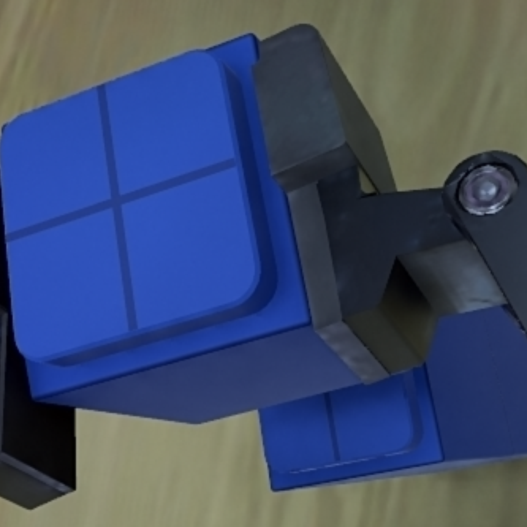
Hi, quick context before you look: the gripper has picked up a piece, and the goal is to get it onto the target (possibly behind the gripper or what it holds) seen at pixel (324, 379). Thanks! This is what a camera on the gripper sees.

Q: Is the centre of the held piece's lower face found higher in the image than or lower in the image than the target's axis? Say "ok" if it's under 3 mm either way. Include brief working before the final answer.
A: Leading end at (277, 284), target at (324, 379)
Gap along the axis ≈ 26.9 mm
Pushed straight on, it lands at (359, 305)
Its miss has a component of 78.8 px toward the top of the picture
Scale that way ≈ 6.26 px/mm
Offset = 78.8 / 6.26 = 12.6 mm
So: Higher

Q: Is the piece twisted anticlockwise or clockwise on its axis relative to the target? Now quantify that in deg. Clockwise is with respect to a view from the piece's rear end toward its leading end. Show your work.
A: Across its leading end, its midline runs from (257, 179) to (299, 398)
Matched to the target, that would run from (262, 178) to (294, 400)
So it's rolled about 3° anticlockwise
So: Anticlockwise, 3°

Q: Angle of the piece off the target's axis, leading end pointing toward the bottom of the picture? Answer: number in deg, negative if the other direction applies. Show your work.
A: Leading end at (277, 284)
30 mm back along its center line: (178, 233)
If it were straight, that would be at (145, 251)
The difference has a component of 22.2 px toward the top of the picture
At about 9.08 px/mm, that's 22.2 / 9.08 = 2.4 mm
Its rear end leans asin(2.4 / 30) = 5° that way, so its leading end points toward the bottom of the picture
So: 5

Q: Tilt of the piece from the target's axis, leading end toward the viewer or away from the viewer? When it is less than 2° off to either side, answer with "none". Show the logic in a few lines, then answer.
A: Leading end at (277, 284)
30 mm back along its center line: (178, 233)
If it were straight, that would be at (145, 251)
The difference has a component of 27.5 px toward the viewer
At about 7.27 px/mm, that's 27.5 / 7.27 = 3.8 mm
Its rear end leans asin(3.8 / 30) = 7° that way, so its leading end points away from the viewer
So: Away

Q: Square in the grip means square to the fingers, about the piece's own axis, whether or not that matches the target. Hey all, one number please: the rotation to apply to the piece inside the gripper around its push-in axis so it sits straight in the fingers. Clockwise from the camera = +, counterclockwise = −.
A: -6°

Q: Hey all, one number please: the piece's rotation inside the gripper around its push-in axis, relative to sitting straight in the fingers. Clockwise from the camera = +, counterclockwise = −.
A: 6°

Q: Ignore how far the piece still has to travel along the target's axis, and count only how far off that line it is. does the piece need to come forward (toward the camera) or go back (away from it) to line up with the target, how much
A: back, 4.3 mm

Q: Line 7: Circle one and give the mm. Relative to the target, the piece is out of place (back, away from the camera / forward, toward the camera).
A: Forward, toward the camera, 4.3 mm
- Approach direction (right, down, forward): [0.48, 0.20, 0.85]
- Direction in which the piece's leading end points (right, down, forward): [0.35, 0.27, 0.89]
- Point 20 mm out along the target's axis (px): (261, 373)
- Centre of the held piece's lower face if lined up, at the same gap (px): (236, 371)
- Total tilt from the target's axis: 9°
